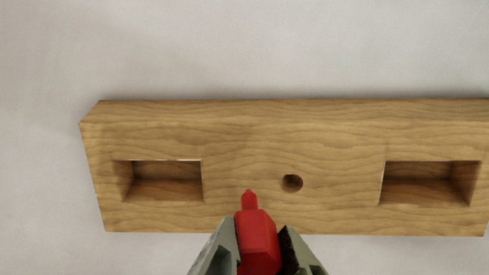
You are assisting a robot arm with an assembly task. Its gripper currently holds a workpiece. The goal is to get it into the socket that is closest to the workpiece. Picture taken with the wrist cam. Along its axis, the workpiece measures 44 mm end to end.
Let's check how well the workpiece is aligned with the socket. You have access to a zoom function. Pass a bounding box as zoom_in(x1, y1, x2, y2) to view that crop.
zoom_in(180, 100, 340, 260)
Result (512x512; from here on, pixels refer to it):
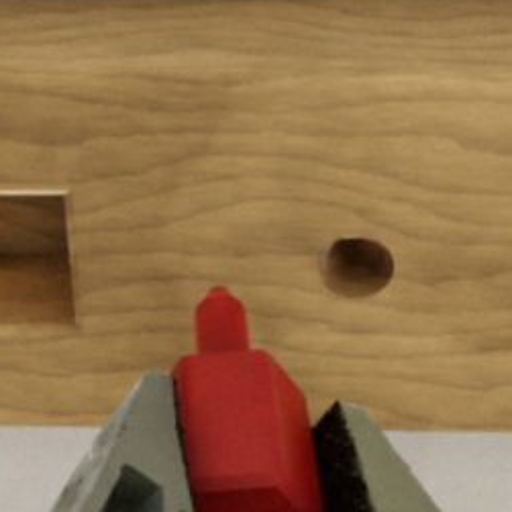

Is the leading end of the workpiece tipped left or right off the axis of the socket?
left

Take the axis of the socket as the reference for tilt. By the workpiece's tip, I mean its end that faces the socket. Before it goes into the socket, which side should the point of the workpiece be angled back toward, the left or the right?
It should be angled back toward the right.

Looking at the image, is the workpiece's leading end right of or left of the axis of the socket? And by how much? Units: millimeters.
left, 19.1 mm

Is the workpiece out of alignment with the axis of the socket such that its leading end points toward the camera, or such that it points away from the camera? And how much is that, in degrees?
away, 0.3°

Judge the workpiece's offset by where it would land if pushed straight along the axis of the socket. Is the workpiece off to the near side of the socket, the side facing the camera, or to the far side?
near
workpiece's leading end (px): [218, 294]
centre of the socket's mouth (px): [355, 267]
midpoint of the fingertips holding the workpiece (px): [233, 419]
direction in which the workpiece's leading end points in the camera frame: [-0.04, -0.47, 0.88]
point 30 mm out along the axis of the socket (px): [367, 406]
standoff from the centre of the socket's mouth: 14.4 mm
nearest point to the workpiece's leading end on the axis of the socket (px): [360, 329]
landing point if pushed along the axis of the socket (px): [222, 234]
